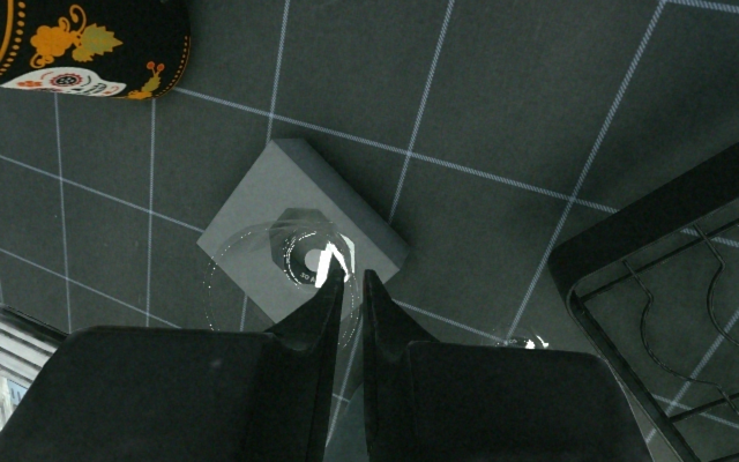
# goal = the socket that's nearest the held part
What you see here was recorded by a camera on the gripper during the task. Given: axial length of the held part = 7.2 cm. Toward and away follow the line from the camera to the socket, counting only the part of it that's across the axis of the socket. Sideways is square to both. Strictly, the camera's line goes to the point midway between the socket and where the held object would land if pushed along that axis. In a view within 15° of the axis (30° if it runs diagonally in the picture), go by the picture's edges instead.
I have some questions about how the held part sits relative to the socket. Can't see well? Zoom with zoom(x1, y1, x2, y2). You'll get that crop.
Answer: zoom(160, 90, 420, 350)
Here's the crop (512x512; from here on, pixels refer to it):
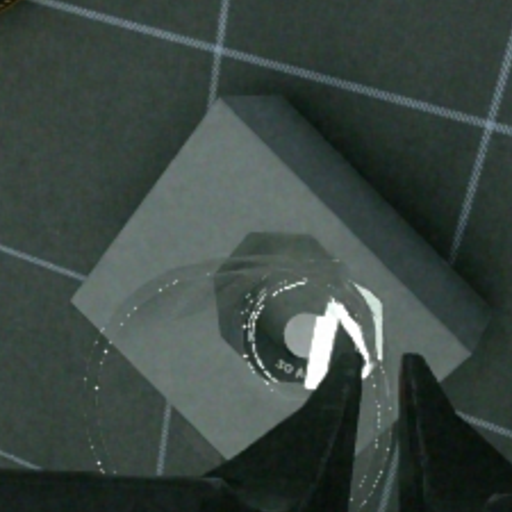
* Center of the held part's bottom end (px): (312, 330)
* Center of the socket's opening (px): (286, 310)
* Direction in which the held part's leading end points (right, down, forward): [0.07, -0.16, 0.98]
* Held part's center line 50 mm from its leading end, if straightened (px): (226, 402)
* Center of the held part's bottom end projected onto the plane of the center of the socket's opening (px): (327, 318)
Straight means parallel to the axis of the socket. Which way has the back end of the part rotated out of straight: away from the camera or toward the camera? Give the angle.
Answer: Toward the camera, 14°
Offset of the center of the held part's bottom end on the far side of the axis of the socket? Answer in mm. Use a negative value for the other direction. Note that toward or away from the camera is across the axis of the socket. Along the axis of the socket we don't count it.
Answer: -10.5
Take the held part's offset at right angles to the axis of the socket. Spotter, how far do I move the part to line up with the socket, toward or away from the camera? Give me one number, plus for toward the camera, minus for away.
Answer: -10.5 mm
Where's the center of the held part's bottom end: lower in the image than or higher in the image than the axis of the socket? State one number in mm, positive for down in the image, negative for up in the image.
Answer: 10.2
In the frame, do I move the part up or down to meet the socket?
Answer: up
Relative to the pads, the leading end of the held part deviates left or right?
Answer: Right
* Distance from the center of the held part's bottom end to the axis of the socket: 14.7 mm
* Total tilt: 14 deg
